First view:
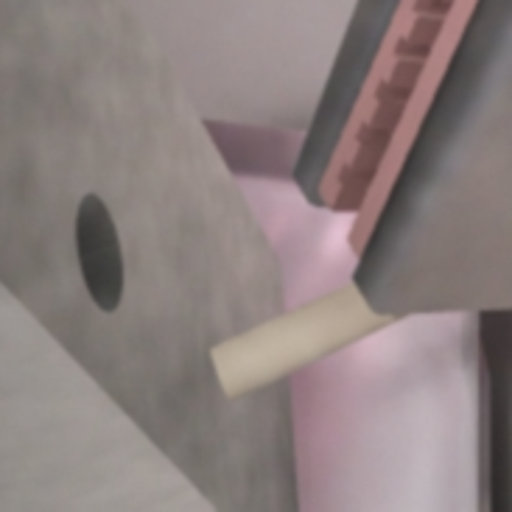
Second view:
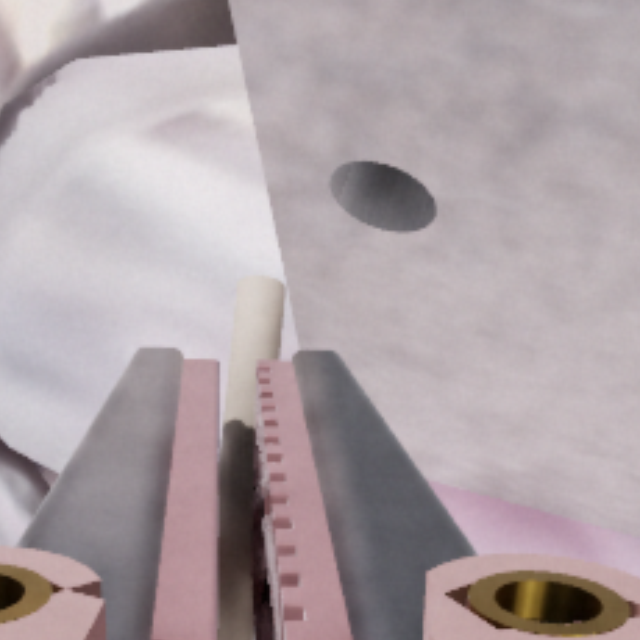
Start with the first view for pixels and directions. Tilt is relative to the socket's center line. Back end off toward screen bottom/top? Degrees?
Toward screen top, 10°
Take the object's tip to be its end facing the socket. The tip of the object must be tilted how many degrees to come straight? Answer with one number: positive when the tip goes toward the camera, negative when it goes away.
-10°
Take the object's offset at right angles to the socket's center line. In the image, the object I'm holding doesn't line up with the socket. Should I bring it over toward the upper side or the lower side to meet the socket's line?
upper
